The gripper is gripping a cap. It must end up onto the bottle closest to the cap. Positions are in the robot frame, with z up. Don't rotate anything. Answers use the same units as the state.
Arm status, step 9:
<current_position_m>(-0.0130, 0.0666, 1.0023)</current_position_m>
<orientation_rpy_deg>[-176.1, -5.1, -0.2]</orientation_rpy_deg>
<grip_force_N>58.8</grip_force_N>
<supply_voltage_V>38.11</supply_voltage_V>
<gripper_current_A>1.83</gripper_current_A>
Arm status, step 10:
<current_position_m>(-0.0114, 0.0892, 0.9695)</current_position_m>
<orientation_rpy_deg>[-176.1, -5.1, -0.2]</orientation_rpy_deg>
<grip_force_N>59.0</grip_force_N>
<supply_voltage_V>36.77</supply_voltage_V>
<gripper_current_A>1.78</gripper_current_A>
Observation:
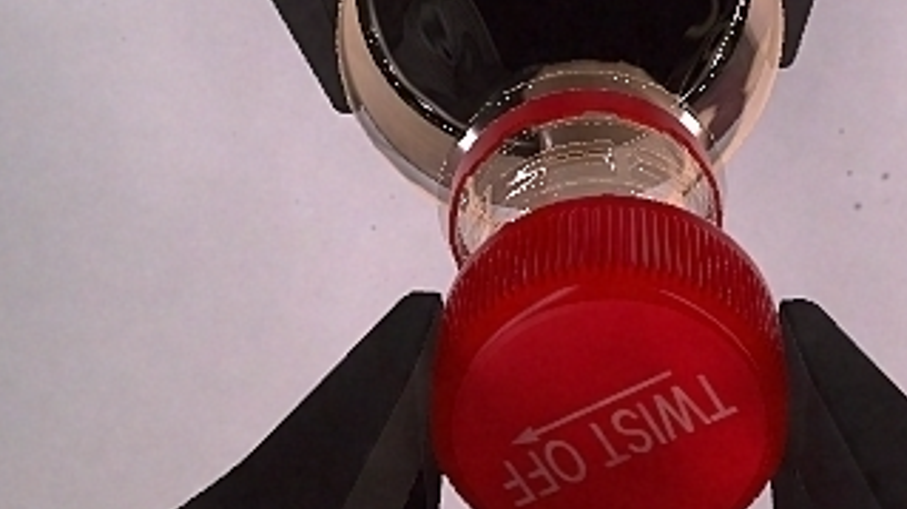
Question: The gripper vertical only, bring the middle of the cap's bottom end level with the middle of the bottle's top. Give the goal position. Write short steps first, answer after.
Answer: Now at (-0.0114, 0.0892, 0.9695)
Move by (0.0000, 0.0000, -0.0167)
x: -0.0114 + 0.0000 = -0.0114
y: 0.0892 + 0.0000 = 0.0892
z: 0.9695 - 0.0167 = 0.9528
So: (-0.0114, 0.0892, 0.9528)
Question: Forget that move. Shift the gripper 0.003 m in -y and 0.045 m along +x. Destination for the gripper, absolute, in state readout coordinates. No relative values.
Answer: (0.0336, 0.0862, 0.9695)
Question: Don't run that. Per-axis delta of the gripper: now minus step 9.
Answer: (0.0016, 0.0226, -0.0328)
